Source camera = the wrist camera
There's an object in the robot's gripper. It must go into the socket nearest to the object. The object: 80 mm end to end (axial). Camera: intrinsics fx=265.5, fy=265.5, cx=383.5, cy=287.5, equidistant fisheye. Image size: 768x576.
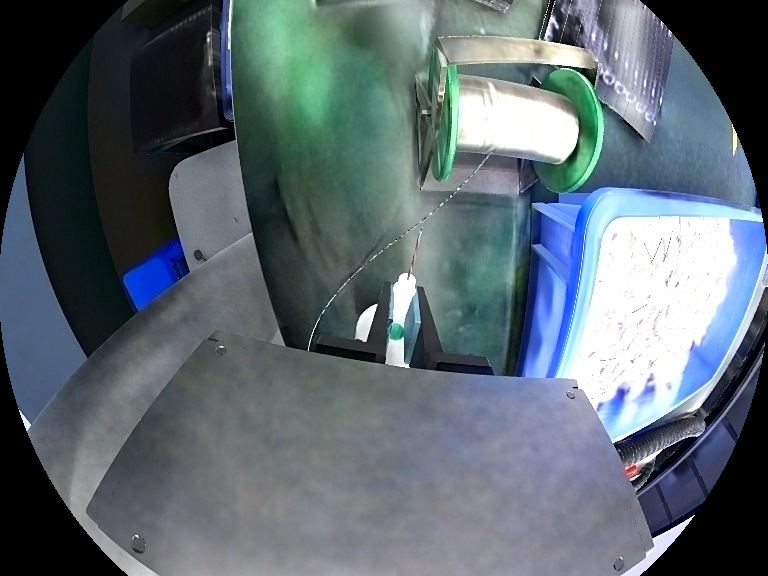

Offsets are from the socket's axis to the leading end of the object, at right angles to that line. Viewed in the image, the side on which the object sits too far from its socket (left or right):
Left

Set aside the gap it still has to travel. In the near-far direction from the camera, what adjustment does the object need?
Move it farther from the camera.

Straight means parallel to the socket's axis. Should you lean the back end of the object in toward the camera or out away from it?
away

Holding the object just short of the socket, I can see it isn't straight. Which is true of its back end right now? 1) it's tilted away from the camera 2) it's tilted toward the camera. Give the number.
2

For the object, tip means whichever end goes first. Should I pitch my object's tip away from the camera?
No.
